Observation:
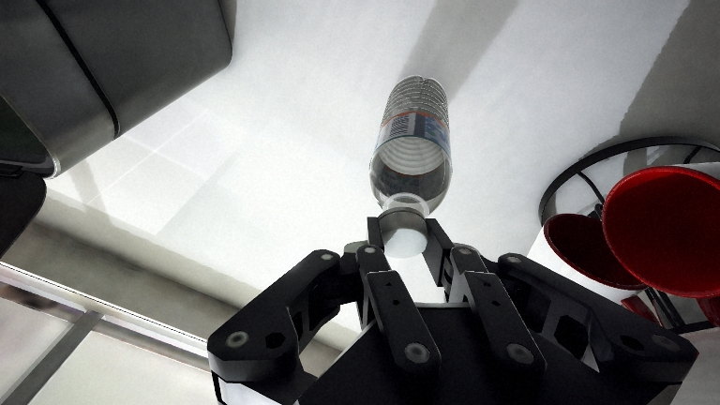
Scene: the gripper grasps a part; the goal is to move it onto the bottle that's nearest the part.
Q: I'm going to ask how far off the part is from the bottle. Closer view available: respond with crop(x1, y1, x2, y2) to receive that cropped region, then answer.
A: crop(350, 130, 480, 260)
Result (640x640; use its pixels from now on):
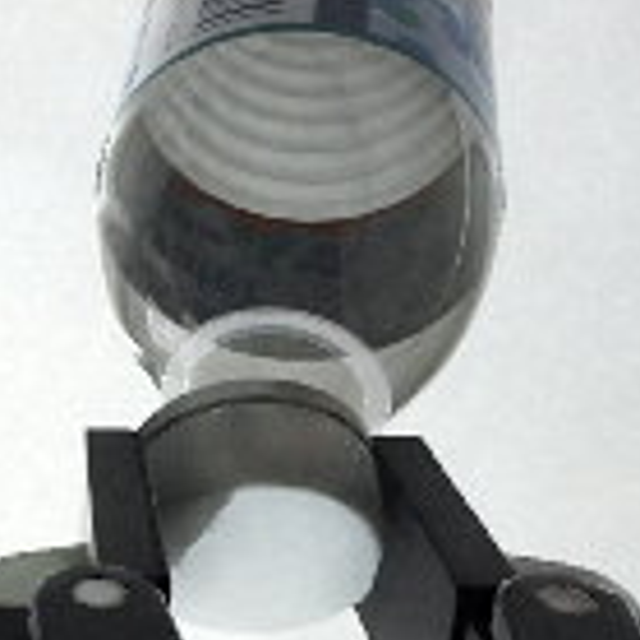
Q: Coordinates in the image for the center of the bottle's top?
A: [273, 402]
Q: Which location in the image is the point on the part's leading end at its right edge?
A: [374, 467]
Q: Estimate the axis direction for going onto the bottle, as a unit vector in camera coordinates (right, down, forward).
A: [0.19, -0.67, 0.72]
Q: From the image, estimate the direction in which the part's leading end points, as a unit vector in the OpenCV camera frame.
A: [0.02, -0.68, 0.73]
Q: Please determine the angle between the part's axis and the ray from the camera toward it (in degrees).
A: 48°
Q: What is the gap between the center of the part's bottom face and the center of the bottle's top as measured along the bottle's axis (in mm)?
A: 27 mm
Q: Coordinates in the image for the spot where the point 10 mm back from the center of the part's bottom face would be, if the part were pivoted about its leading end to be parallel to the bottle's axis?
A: [240, 531]
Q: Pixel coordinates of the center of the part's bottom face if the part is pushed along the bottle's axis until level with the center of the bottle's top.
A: [265, 320]
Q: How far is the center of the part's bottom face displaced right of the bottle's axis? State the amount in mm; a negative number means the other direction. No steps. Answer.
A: -2
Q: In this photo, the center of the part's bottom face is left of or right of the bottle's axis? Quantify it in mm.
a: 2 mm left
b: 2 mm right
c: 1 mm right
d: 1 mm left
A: a
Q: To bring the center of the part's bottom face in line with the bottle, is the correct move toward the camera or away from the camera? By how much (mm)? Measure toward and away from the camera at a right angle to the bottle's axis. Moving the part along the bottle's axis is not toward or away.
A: Away, 15 mm
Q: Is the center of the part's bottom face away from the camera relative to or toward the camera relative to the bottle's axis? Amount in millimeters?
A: Toward, 15 mm
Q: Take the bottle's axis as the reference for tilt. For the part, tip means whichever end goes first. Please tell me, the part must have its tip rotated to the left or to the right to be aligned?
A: To the right.
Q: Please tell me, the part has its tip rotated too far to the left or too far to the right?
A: Too far to the left.
